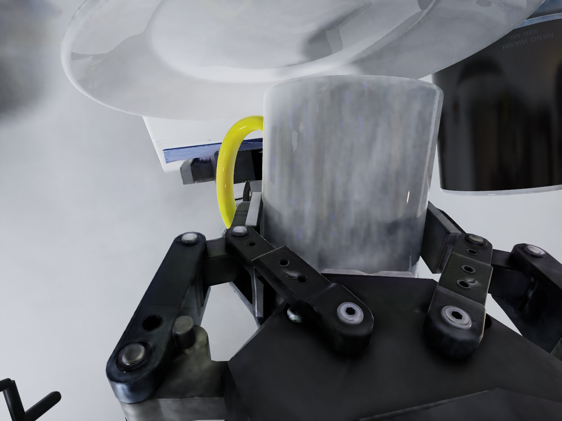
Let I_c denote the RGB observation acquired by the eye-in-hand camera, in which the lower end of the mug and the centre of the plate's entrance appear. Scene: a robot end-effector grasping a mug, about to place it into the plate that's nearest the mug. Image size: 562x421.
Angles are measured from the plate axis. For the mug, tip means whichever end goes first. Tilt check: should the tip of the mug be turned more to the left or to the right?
left

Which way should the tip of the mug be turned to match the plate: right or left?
Left

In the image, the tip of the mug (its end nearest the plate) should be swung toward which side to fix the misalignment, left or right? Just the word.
left

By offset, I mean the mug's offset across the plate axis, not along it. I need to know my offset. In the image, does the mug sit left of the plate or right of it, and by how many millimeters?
Right of it, 23 mm

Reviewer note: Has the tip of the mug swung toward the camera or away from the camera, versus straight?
The tip has swung 2° toward the camera.
